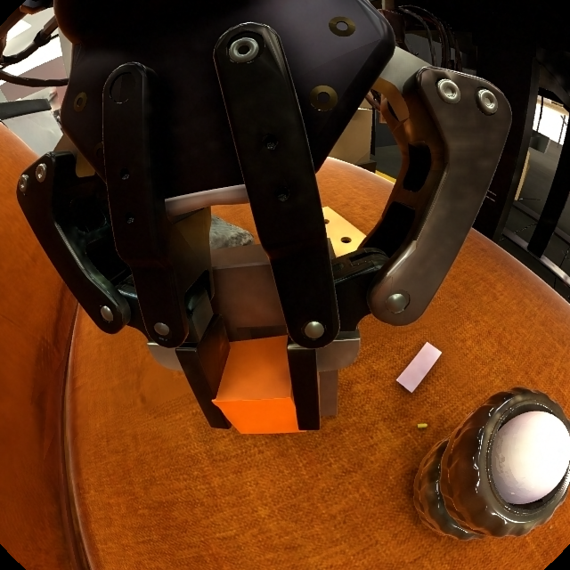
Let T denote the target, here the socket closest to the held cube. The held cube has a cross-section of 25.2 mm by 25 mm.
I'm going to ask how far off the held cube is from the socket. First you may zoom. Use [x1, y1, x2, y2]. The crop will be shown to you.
[150, 300, 340, 490]
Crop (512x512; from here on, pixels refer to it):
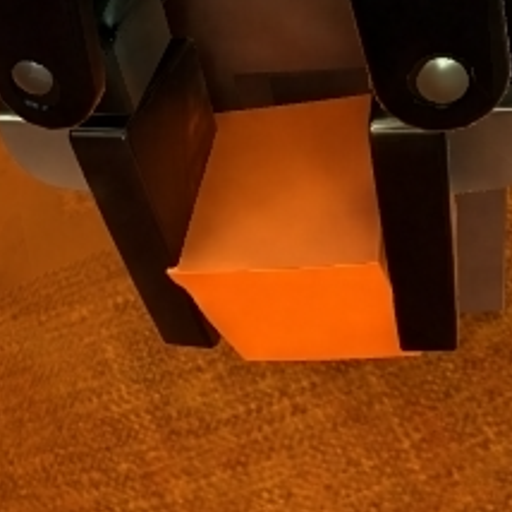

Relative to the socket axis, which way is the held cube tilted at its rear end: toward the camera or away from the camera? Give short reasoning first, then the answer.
Leading end at (320, 162)
20 mm back along its center line: (306, 284)
If it were straight, that would be at (302, 270)
The difference has a component of 14.1 px away from the camera
At about 4.78 px/mm, that's 14.1 / 4.78 = 2.9 mm
Its rear end leans asin(2.9 / 20) = 8° that way, so its leading end points toward the camera
=> Away

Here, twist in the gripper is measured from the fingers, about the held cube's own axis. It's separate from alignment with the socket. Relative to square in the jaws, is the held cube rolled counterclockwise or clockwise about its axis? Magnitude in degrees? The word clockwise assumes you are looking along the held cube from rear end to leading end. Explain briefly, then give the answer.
Across its leading end, its midline runs from (240, 170) to (406, 152)
Square in the fingers, that would run from (237, 163) to (408, 158)
So it's rolled about 7° counterclockwise
=> Counterclockwise, 7°

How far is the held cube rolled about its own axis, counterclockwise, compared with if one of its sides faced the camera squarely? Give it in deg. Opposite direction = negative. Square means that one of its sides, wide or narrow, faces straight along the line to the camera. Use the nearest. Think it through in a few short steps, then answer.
Across its leading end, its midline runs from (240, 170) to (406, 152)
Square to the camera, that would run from (234, 150) to (407, 172)
So it's rolled about 21° counterclockwise
=> 21

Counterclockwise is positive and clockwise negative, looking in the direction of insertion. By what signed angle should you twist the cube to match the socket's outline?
-7°

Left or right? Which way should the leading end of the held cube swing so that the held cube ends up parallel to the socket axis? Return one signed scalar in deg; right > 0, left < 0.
2

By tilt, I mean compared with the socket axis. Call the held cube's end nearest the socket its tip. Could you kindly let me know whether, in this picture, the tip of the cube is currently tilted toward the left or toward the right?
The tip is tilted toward the left.

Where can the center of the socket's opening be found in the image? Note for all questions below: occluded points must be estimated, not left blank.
(351, 151)

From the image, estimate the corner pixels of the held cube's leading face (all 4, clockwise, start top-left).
(207, 113), (386, 90), (423, 203), (268, 217)

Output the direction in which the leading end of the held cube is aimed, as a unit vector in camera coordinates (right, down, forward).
[0.05, -0.57, 0.82]

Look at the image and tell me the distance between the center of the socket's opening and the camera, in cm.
10.4 cm

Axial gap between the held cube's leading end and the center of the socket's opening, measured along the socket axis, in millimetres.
2.1 mm

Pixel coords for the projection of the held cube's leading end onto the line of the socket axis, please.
(350, 161)

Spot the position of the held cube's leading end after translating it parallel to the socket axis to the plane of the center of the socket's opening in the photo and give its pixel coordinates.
(322, 152)
